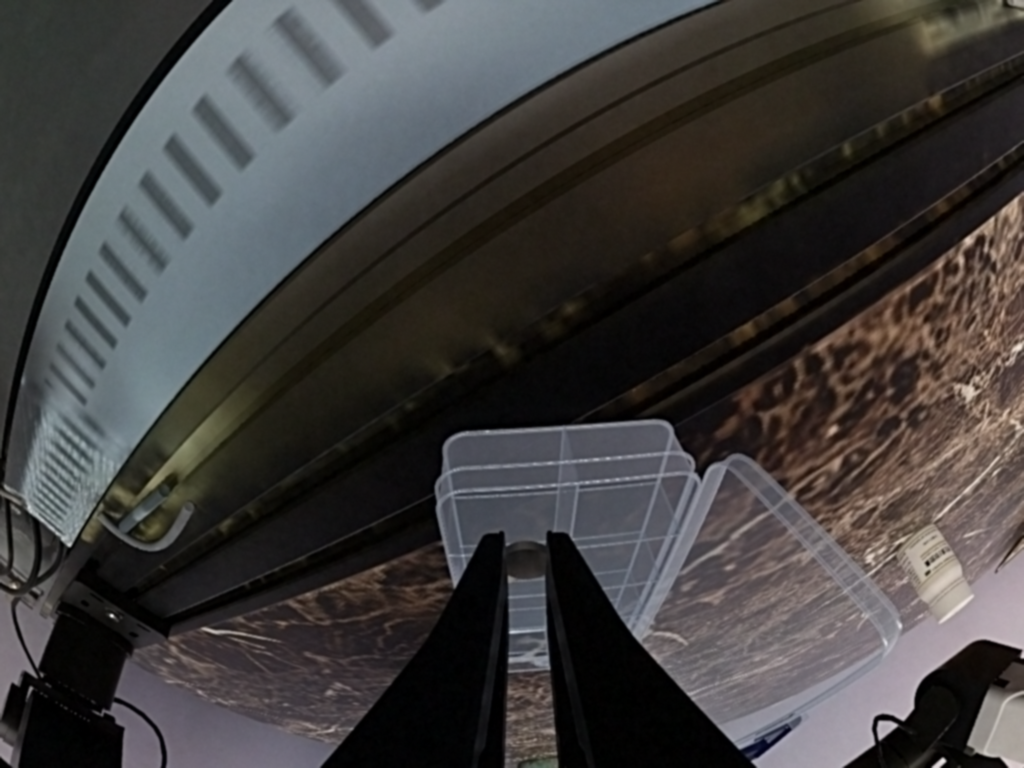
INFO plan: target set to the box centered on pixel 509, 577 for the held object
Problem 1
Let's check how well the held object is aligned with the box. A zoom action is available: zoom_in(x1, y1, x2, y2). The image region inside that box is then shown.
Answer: zoom_in(420, 350, 690, 620)
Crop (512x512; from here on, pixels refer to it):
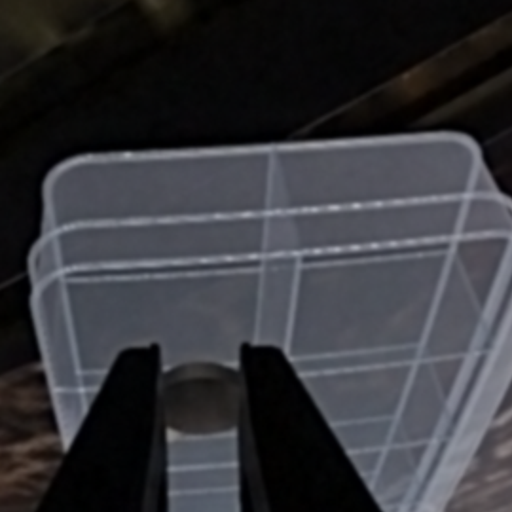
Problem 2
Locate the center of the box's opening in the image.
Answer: (170, 430)
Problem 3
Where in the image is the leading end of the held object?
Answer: (201, 384)
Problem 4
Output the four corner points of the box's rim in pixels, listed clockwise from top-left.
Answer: (56, 391), (279, 378), (267, 461), (75, 472)
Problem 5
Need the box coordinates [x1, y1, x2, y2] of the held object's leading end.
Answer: [152, 353, 249, 412]
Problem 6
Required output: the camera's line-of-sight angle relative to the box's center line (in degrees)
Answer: 59.8
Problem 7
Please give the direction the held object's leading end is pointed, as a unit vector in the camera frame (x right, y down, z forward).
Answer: [0.01, -0.51, 0.86]
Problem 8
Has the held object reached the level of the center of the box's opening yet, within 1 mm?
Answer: No
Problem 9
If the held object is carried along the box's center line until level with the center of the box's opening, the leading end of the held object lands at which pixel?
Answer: (197, 350)
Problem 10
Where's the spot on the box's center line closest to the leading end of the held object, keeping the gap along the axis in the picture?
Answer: (172, 461)
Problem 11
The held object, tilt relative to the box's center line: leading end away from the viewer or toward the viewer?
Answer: Away
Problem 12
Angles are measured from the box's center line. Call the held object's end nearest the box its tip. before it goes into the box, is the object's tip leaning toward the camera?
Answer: no
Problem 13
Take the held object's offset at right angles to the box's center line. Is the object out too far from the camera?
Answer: No
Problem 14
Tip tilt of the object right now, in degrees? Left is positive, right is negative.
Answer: -3.9°
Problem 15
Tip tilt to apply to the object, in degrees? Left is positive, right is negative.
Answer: +3.9°
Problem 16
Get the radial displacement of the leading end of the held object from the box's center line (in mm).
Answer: 20.4
